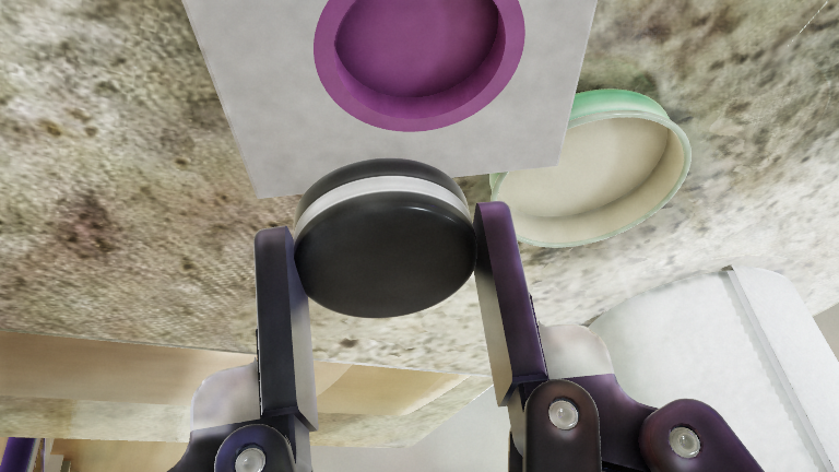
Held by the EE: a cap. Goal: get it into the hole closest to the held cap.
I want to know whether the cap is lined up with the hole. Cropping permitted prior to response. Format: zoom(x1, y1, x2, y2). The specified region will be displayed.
zoom(190, 0, 570, 380)
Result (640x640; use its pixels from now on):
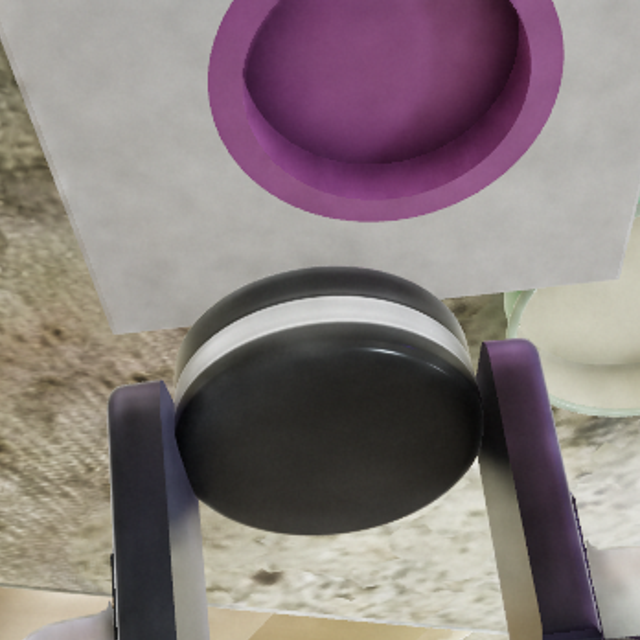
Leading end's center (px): (323, 372)
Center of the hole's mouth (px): (388, 89)
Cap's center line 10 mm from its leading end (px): (330, 429)
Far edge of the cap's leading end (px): (341, 458)
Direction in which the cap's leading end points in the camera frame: [-0.13, -0.76, 0.64]
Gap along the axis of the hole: 34.9 mm
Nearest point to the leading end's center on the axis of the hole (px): (423, 264)
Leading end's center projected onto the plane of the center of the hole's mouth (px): (304, 199)
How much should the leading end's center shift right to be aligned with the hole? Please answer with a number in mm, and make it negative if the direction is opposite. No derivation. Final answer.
14.9
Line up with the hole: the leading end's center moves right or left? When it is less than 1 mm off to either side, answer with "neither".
Right
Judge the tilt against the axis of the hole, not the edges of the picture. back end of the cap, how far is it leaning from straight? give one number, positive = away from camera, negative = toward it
-4°
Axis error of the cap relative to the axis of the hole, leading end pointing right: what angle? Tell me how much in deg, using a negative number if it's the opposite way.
-1
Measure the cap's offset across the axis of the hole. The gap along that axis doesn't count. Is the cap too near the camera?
No
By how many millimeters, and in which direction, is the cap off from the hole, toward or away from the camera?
18.0 mm away from the camera
